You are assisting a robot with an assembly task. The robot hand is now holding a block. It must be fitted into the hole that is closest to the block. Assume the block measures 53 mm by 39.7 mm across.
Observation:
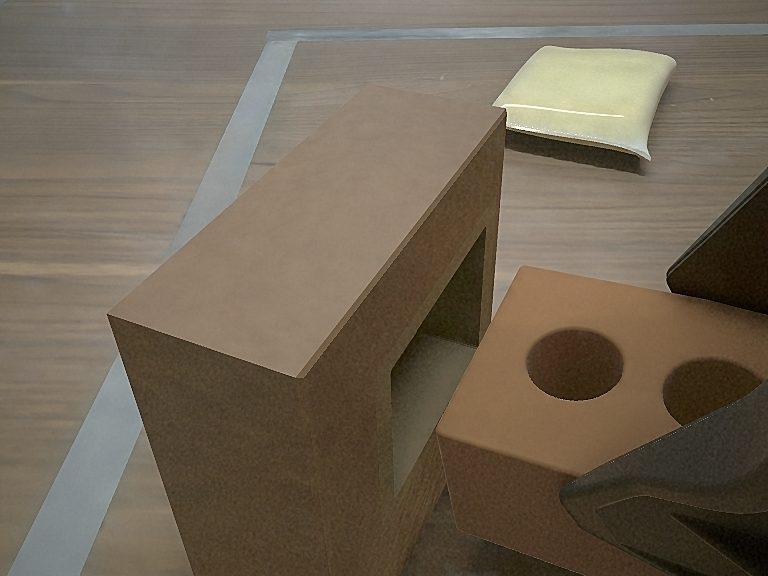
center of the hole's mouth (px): (442, 358)
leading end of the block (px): (488, 394)
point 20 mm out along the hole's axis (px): (524, 383)
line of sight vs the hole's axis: 75°
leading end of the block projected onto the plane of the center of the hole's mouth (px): (446, 381)
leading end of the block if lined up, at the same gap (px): (485, 371)
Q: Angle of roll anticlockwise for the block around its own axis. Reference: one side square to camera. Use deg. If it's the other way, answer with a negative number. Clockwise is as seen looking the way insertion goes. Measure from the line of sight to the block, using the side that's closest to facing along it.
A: -35
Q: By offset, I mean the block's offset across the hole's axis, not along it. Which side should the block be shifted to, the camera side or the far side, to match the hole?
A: The camera side, 10.1 mm.
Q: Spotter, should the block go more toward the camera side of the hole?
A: Yes
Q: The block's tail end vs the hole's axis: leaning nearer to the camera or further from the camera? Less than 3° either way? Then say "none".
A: nearer
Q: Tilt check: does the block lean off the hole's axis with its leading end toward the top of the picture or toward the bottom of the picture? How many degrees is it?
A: down, 2°
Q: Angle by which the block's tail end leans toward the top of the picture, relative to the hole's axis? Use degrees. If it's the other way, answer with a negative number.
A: 2
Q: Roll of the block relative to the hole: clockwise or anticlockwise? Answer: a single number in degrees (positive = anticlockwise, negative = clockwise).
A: 7
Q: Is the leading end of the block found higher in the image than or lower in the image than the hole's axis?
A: lower
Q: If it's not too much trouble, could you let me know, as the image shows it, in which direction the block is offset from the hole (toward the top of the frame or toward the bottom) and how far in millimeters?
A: Toward the bottom of the frame, 5.0 mm
